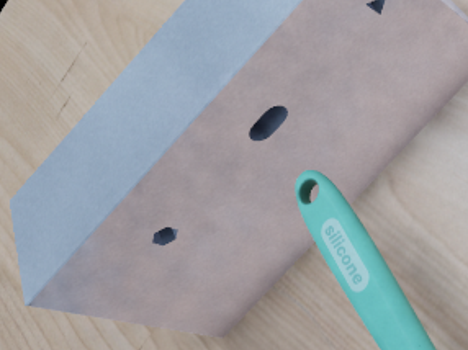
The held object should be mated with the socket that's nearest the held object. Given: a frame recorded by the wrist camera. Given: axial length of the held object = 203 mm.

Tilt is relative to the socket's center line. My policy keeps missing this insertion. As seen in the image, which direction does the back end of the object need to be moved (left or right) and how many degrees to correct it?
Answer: Left, 2 degrees
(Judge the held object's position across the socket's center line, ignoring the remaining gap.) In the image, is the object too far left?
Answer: No
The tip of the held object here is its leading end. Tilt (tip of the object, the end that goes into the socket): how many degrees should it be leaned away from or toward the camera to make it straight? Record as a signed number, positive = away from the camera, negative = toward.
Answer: 6°
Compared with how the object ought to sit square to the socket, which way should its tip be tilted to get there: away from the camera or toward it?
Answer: Away from the camera
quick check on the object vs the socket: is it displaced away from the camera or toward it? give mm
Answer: toward the camera, 1.9 mm
